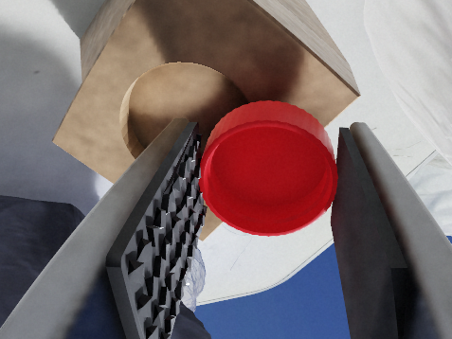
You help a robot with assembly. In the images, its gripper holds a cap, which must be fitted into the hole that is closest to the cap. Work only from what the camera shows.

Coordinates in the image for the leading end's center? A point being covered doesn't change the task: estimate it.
[269, 157]
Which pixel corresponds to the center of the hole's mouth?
[185, 129]
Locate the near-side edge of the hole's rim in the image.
[200, 64]
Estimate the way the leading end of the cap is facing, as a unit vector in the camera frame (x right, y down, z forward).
[0.00, -0.61, 0.79]
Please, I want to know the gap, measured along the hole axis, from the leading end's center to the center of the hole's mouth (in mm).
7 mm
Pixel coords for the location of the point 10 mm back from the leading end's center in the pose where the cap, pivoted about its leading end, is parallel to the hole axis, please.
[267, 181]
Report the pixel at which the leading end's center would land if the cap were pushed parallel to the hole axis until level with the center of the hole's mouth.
[271, 143]
